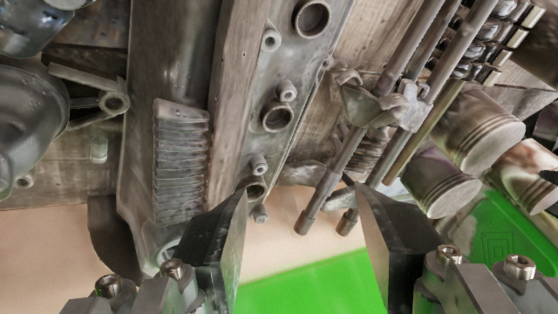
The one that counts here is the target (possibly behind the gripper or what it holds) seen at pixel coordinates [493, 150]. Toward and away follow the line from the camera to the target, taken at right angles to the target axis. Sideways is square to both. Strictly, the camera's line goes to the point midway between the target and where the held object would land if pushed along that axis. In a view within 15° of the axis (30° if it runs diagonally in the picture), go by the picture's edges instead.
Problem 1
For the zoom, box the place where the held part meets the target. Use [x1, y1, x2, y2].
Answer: [408, 90, 558, 240]
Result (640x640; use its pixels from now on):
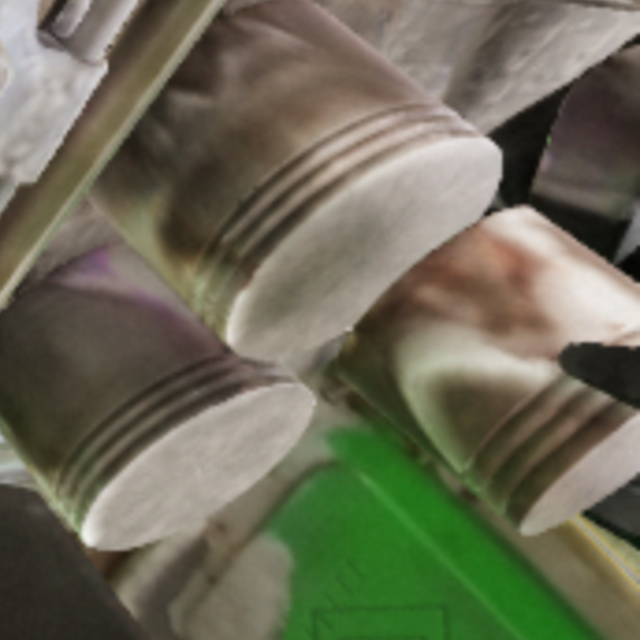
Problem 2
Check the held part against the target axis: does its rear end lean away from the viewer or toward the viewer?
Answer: Away
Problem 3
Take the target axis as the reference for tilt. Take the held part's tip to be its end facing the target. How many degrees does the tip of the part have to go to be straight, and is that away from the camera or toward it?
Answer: 3.0°, away from the camera
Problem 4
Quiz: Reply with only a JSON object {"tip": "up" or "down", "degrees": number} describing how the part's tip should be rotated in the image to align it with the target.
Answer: {"tip": "up", "degrees": 3.6}
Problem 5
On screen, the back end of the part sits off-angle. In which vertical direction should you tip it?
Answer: Down
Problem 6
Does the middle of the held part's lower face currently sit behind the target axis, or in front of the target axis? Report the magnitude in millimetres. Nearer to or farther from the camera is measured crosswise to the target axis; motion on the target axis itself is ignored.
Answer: Can't tell exactly from this view: probably between 12.0 mm in front and 2.0 mm in front. I'd look again from closer, or from another side.
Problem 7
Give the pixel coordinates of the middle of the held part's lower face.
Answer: (433,295)
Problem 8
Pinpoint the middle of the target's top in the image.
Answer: (363,256)
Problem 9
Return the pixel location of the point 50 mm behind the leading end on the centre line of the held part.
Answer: (622,445)
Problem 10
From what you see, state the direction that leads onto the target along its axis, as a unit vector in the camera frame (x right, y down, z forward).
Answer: [-0.34, -0.69, 0.63]
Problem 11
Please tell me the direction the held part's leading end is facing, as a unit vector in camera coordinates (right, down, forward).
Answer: [-0.42, -0.66, 0.62]
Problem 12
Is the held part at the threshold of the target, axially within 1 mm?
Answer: No
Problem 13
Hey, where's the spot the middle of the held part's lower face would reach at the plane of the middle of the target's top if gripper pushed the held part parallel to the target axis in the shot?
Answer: (370,239)
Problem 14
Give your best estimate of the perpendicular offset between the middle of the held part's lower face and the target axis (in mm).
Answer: 7.1 mm
